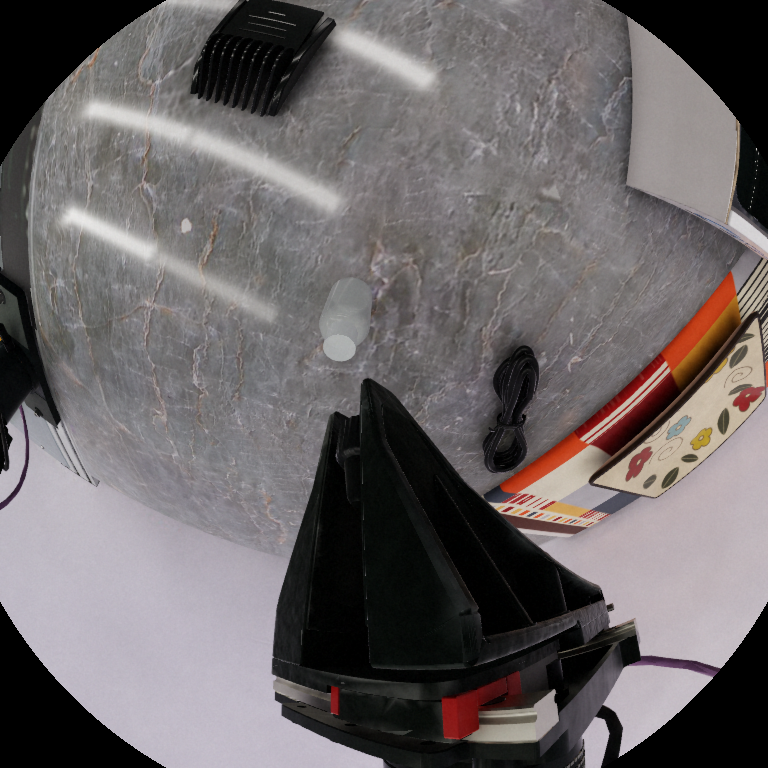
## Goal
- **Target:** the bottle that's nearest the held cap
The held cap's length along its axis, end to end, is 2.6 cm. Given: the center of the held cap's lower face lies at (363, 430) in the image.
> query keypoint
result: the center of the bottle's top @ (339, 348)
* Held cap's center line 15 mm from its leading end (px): (361, 471)
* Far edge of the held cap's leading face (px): (360, 445)
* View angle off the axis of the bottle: 36°
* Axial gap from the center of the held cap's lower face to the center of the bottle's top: 26.9 mm
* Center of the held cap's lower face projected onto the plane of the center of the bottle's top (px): (367, 375)
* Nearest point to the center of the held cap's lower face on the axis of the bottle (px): (328, 402)
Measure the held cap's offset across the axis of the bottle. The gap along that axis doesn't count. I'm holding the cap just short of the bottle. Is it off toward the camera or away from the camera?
It's off away from the camera.
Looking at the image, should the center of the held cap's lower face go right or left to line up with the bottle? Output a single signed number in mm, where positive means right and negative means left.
-11.6
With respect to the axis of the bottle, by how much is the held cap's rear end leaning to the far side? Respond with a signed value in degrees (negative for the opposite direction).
0
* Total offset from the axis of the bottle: 15.7 mm
